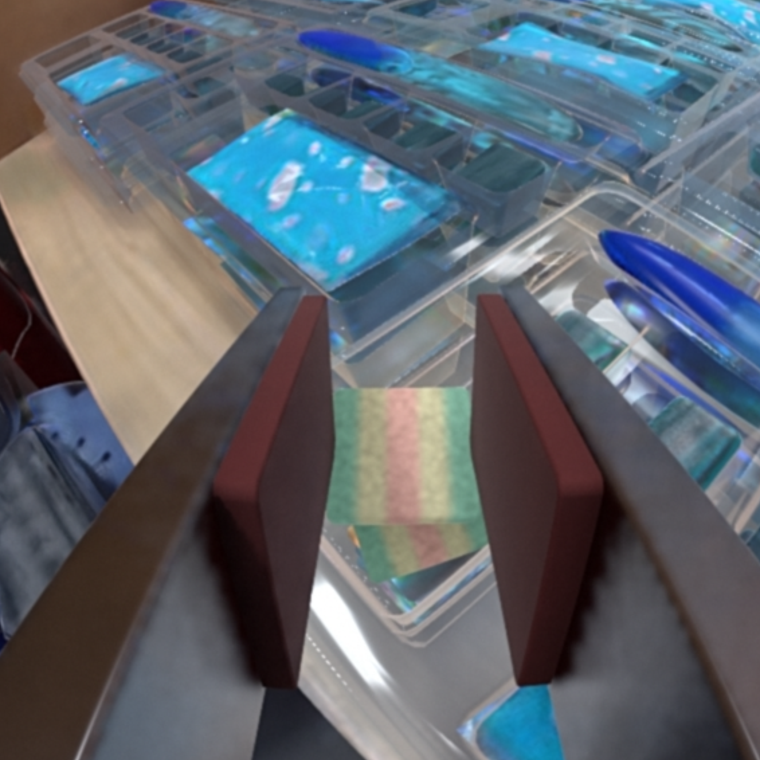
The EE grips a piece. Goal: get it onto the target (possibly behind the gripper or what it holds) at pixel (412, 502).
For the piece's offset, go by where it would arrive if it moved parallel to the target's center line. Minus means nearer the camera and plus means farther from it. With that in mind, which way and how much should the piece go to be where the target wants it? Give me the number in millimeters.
-1.8 mm
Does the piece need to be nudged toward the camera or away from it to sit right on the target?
Toward it
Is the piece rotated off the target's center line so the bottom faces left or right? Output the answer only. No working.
left
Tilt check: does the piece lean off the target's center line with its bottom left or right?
left
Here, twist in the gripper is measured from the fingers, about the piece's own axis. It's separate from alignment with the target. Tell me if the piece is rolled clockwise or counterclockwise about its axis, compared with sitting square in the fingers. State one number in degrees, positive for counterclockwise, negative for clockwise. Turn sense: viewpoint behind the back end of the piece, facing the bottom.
0
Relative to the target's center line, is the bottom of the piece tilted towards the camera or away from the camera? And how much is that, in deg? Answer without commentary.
0 degrees
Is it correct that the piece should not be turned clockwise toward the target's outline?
Yes
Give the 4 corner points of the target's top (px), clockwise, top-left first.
(334, 466), (449, 428), (498, 538), (369, 582)
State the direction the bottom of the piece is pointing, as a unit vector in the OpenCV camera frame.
[0.01, 0.66, 0.75]
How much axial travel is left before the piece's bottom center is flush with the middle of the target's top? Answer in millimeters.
12.5 mm
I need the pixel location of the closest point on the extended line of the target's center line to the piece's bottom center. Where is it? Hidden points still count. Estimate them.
(406, 468)
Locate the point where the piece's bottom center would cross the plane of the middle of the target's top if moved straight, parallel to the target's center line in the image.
(408, 492)
